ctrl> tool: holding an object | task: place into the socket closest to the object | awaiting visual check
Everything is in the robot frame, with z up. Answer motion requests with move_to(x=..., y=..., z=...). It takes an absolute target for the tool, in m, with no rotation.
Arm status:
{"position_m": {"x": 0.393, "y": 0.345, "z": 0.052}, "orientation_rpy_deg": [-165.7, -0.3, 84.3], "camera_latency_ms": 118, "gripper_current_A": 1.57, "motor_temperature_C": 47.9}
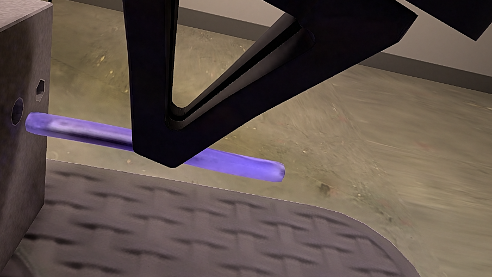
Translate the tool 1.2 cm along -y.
move_to(x=0.393, y=0.333, z=0.052)
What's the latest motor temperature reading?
47.9 C
